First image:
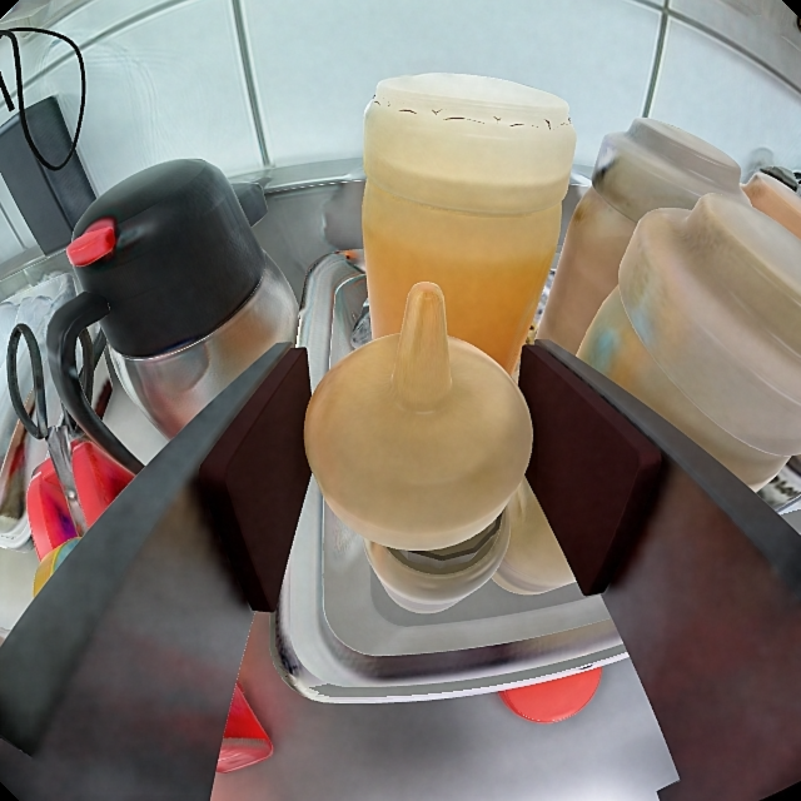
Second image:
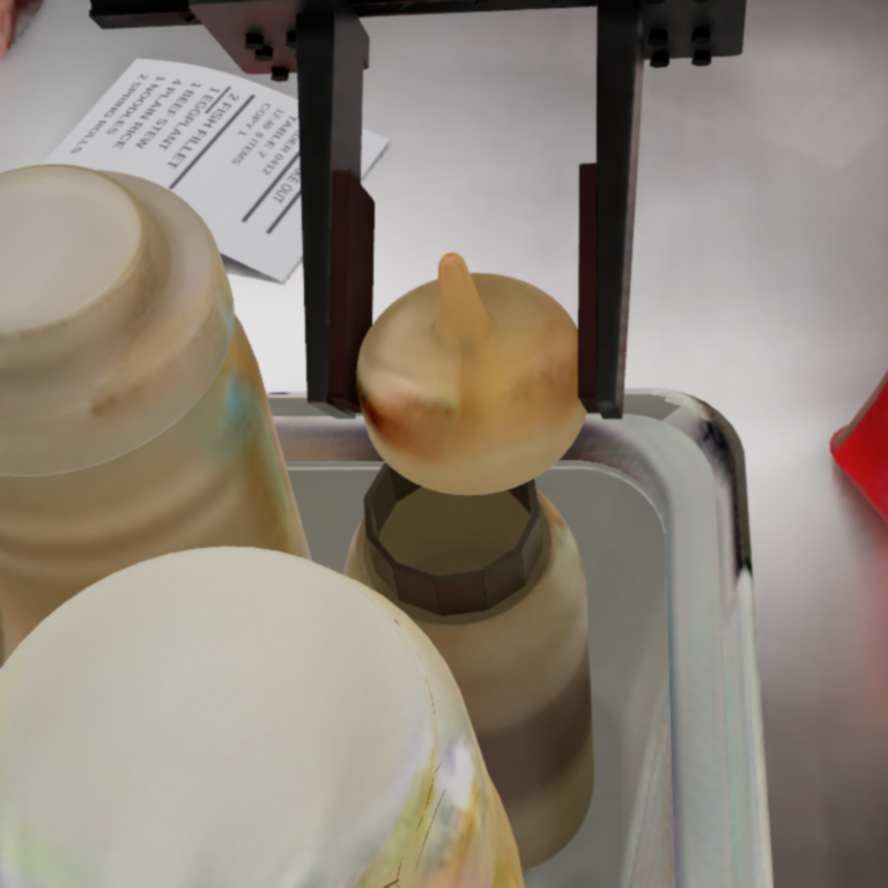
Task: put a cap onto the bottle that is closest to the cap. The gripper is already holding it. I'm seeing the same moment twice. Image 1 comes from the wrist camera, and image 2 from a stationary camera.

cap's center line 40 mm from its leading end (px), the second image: [451, 263]
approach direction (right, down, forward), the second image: [0.09, 0.60, 0.79]
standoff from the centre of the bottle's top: 32.2 mm
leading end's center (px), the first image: [417, 452]
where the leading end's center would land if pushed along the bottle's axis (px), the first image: [416, 503]
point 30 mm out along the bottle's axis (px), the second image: [436, 416]
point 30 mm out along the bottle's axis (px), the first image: [451, 449]

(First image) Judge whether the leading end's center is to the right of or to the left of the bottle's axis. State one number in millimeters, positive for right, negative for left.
-7.2

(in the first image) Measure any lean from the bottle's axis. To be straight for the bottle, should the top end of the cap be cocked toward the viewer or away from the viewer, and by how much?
Toward the viewer, 2°

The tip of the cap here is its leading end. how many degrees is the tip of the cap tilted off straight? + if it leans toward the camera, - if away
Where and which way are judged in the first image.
+2°

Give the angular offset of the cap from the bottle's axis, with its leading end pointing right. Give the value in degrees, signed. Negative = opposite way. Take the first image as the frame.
-1
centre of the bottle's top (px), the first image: [442, 497]
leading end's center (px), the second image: [476, 403]

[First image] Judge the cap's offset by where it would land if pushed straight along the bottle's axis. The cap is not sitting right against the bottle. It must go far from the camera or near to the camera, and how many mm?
Far from the camera, by 2.7 mm.

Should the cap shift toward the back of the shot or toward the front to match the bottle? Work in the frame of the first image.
Toward the back
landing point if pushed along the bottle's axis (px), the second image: [488, 501]
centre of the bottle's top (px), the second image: [450, 505]
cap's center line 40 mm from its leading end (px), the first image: [426, 294]

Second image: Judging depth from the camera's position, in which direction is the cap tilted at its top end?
Toward the camera's position

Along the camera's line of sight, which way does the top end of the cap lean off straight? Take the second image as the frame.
Toward the camera
